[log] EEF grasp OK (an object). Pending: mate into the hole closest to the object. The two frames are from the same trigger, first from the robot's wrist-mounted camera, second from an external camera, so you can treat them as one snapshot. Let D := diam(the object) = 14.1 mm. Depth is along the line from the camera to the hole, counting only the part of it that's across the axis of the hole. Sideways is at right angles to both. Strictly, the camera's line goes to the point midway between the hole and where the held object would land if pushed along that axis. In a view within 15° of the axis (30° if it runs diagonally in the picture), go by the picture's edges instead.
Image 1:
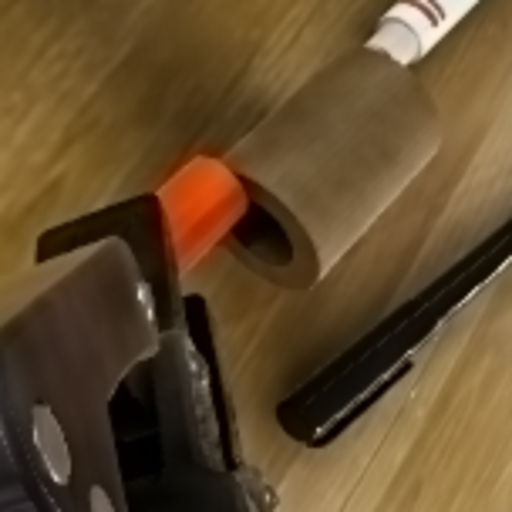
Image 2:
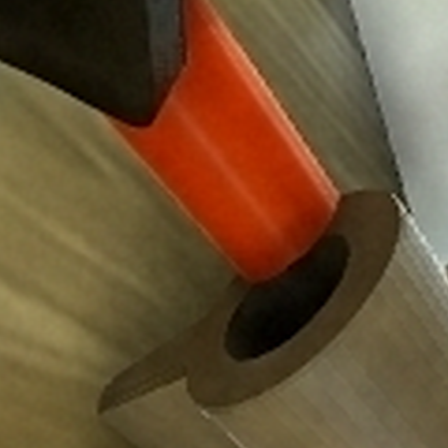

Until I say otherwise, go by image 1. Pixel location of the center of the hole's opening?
[257, 232]
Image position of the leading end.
[219, 185]
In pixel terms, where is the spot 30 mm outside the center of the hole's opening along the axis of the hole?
[152, 337]
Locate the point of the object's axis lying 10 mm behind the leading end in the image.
[184, 218]
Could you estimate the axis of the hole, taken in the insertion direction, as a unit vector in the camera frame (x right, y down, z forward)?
[0.64, -0.64, 0.42]
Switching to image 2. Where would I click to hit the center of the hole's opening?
[284, 296]
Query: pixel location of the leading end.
[290, 236]
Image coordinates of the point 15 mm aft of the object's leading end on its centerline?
[194, 112]
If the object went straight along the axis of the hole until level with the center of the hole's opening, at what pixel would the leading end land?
[291, 237]
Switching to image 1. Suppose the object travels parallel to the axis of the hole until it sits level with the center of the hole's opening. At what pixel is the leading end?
[220, 185]
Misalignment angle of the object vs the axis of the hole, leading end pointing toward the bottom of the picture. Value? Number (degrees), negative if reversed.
0.3
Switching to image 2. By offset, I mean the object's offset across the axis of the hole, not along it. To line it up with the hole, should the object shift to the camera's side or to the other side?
the camera's side
